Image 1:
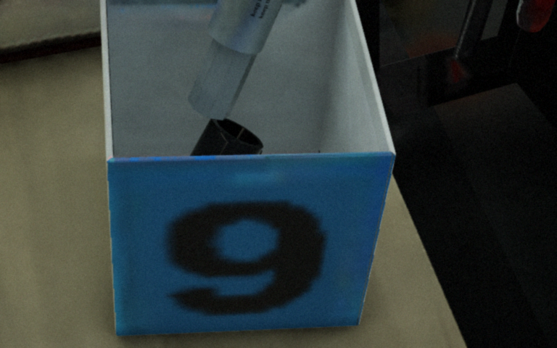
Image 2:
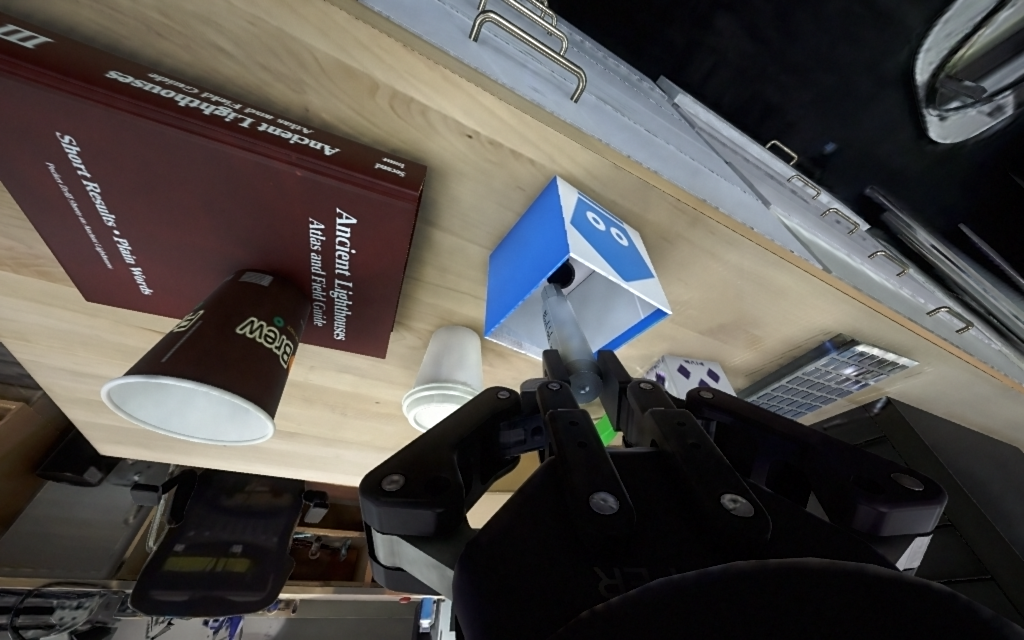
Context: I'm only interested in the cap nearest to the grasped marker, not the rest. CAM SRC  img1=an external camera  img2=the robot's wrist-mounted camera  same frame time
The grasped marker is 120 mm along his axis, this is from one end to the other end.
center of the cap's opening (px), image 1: (237, 131)
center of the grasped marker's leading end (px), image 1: (208, 107)
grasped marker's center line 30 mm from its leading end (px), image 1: (239, 36)
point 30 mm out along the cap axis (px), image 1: (278, 62)
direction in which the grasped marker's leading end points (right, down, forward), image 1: [-0.38, 0.79, 0.48]
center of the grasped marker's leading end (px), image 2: (551, 293)
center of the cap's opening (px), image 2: (560, 274)
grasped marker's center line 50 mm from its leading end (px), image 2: (561, 320)
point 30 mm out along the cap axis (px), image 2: (565, 276)
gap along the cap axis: 4.5 mm
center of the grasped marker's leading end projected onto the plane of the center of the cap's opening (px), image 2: (551, 293)
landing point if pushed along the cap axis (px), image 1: (202, 117)
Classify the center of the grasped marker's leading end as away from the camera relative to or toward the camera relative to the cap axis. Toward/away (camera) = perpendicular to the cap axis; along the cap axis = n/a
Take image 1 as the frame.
toward
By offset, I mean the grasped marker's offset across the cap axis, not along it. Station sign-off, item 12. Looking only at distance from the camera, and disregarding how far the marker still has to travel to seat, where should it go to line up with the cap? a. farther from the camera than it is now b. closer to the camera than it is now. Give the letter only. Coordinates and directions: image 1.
a
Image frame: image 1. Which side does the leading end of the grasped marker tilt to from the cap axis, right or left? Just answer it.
right
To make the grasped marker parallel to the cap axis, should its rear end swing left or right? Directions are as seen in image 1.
right
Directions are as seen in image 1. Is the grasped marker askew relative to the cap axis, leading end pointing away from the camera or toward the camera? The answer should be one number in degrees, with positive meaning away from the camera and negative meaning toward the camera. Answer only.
+13
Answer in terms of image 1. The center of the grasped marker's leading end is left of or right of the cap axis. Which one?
left
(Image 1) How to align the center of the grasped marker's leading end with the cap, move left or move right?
right
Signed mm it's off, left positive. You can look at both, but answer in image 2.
7.0 mm
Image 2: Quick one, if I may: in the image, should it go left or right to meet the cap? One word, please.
right
